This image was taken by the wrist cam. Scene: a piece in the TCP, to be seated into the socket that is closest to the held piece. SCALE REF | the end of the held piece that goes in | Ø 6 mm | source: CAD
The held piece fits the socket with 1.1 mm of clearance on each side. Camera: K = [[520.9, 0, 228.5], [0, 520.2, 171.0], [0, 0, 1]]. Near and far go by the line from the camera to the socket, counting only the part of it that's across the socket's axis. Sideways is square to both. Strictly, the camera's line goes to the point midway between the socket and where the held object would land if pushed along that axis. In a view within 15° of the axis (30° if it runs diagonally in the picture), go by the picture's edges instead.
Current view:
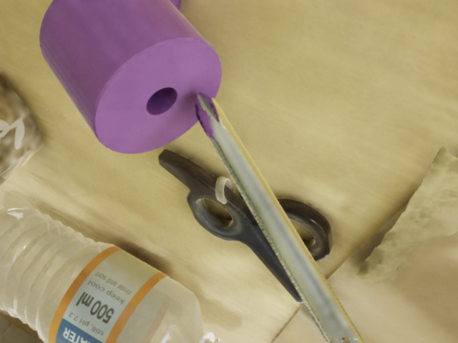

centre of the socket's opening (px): (161,101)
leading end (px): (198,95)
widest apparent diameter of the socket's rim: 35 px
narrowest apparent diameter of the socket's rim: 21 px
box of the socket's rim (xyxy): [146, 87, 177, 114]
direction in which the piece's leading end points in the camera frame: [-0.45, -0.77, 0.45]
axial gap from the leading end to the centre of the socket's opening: 2.2 mm
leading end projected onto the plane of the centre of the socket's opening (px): (193,89)
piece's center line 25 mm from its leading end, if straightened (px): (259,168)
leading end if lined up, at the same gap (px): (166,107)

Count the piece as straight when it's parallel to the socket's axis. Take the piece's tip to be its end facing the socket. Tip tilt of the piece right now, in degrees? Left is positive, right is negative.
-8°

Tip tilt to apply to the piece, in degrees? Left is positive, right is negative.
+8°

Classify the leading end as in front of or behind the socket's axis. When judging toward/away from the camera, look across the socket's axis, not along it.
behind

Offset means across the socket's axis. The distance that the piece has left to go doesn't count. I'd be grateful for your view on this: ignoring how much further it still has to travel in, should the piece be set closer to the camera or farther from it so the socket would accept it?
closer
